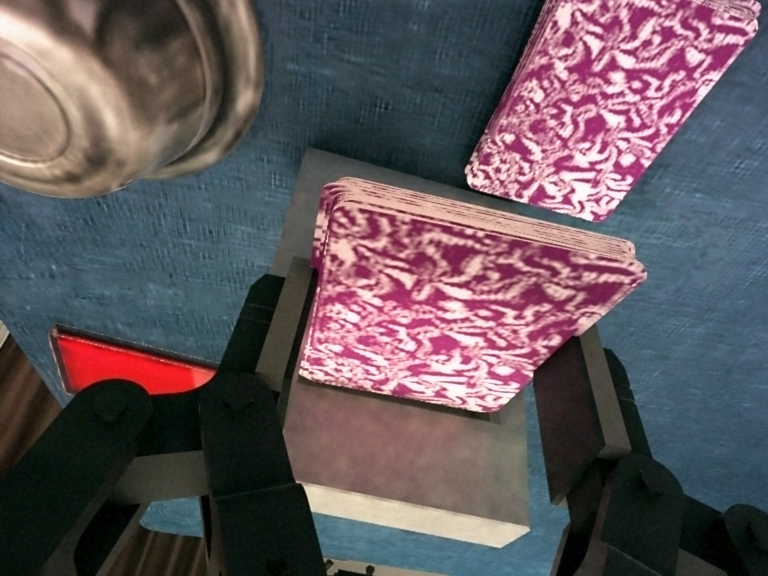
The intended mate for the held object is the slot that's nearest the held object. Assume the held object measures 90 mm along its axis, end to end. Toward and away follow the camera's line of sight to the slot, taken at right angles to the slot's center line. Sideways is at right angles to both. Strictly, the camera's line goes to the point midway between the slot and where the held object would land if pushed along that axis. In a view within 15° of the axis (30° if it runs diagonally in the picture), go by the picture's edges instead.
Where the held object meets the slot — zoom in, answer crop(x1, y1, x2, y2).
crop(210, 60, 640, 490)
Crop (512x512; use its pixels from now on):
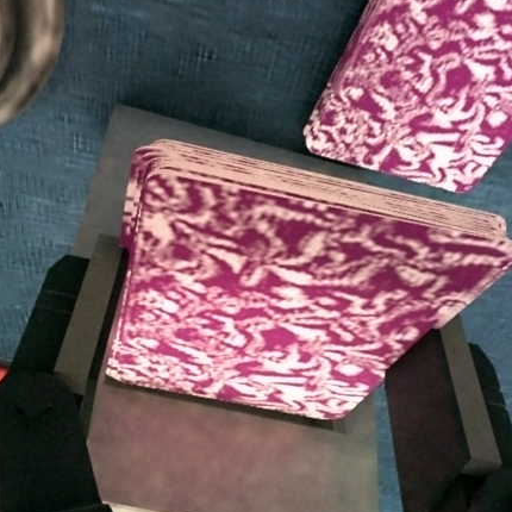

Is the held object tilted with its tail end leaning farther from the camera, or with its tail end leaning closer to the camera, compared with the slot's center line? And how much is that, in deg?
Closer, 8.8°

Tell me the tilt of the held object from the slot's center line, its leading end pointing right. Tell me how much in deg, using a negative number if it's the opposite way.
0.2

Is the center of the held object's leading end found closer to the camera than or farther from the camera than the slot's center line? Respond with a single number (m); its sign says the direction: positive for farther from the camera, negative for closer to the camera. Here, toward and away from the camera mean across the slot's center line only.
-0.0003
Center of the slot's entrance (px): (215,390)
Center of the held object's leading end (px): (218,389)
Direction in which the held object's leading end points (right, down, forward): [-0.18, 0.47, 0.86]
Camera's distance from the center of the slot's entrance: 18.7 cm
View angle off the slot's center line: 30.8°
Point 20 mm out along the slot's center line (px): (238,352)
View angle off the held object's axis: 22.3°
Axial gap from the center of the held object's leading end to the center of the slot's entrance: 0.0016 m
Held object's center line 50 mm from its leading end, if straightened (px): (285,278)
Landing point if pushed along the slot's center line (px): (217,392)
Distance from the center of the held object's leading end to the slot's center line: 0.0006 m
